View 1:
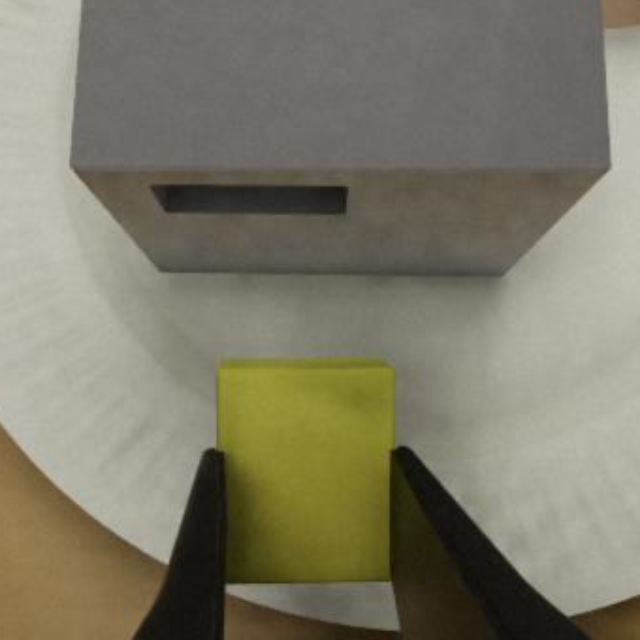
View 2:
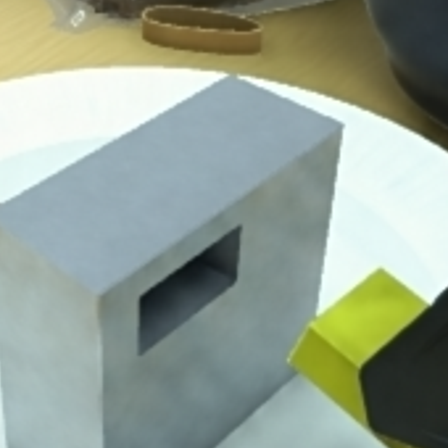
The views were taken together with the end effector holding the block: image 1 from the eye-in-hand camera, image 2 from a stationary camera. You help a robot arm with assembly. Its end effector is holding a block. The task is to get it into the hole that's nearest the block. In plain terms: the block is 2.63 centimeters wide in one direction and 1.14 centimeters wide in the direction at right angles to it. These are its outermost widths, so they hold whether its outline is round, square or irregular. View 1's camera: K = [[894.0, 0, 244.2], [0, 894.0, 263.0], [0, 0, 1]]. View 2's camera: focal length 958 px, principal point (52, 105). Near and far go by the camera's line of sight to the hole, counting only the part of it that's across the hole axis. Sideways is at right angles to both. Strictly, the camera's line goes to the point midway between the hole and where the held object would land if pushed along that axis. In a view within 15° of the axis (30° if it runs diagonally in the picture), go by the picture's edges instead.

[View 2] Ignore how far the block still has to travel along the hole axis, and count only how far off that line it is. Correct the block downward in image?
Yes
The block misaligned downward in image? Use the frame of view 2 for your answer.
No
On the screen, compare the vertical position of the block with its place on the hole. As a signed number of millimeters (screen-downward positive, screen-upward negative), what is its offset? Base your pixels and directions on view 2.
-11.0 mm
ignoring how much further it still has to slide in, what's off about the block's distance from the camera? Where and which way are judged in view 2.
it's too far
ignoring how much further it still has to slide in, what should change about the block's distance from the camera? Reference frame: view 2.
make it closer
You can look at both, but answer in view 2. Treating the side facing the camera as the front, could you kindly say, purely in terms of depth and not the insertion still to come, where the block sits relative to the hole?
Behind it
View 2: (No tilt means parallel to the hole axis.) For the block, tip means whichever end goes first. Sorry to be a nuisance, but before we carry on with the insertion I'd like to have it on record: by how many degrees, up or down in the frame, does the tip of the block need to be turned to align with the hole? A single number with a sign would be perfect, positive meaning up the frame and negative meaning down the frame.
-9.0°
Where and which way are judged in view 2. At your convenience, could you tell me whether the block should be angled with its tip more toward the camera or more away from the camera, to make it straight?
Away
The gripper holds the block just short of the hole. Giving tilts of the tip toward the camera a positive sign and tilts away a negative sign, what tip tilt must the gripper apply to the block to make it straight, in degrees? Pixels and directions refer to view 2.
-11.2°
